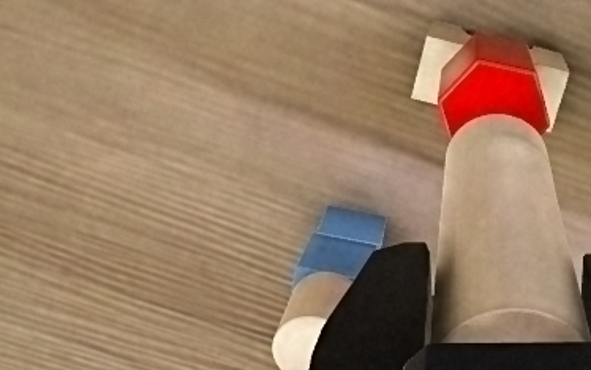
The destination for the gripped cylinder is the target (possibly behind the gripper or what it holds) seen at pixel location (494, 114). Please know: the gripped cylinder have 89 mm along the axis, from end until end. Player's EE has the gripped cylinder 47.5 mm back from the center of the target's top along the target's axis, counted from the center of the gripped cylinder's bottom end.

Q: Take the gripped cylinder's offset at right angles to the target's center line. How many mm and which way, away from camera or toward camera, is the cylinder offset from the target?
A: 4.3 mm toward the camera.
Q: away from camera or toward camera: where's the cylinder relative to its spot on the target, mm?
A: toward camera, 4.3 mm
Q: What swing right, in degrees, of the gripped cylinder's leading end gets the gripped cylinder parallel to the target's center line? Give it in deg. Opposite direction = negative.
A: 0
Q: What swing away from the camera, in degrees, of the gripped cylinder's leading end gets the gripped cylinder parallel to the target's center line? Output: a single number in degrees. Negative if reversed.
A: 0
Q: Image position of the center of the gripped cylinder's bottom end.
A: x=496, y=159
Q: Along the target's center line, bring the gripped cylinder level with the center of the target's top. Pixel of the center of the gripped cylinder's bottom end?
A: x=492, y=103
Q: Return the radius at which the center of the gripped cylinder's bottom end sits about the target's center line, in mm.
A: 4.4
